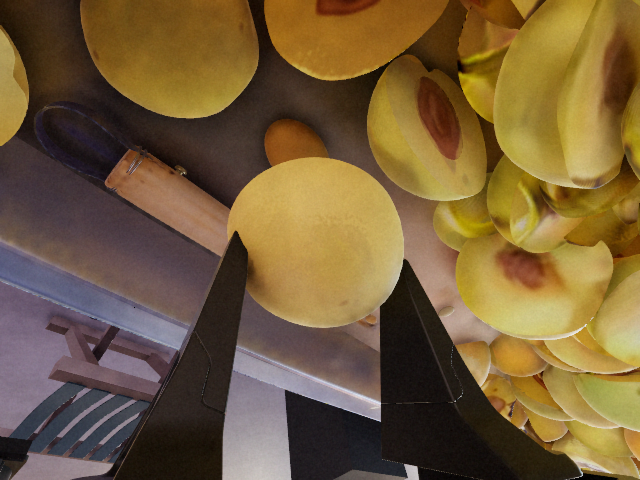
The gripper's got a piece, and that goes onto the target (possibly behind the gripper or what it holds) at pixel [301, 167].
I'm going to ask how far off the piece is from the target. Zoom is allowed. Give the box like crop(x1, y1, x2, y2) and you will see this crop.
crop(190, 120, 440, 370)
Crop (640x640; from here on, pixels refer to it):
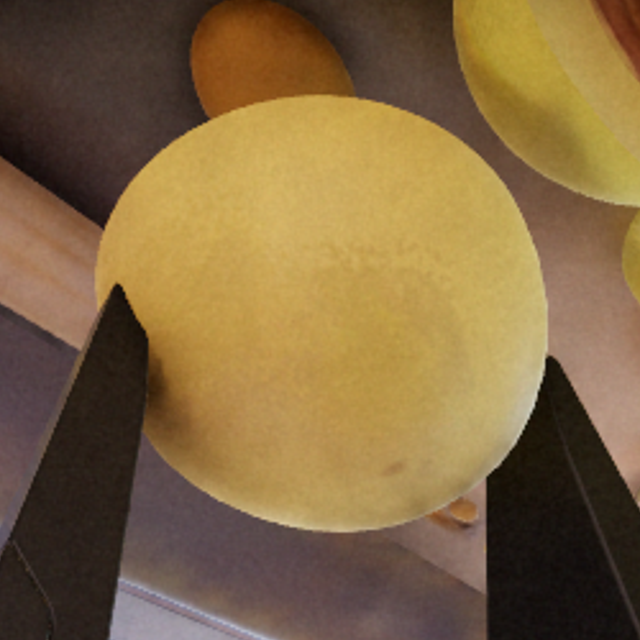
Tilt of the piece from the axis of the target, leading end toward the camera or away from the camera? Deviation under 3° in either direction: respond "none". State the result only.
none
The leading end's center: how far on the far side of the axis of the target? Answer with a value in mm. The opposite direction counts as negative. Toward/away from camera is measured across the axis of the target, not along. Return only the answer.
2
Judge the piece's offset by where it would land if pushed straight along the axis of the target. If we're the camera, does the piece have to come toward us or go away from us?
toward us
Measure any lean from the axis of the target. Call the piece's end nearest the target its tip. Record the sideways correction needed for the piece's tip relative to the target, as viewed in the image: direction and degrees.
Right, 4°
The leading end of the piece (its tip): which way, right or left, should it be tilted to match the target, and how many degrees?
Right, 4°
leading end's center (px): (331, 310)
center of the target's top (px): (286, 121)
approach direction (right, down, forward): [-0.15, -0.63, 0.76]
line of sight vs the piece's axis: 40°
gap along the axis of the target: 53 mm
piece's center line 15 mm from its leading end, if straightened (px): (348, 383)
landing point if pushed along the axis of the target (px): (290, 132)
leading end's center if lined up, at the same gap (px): (327, 298)
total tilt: 5°
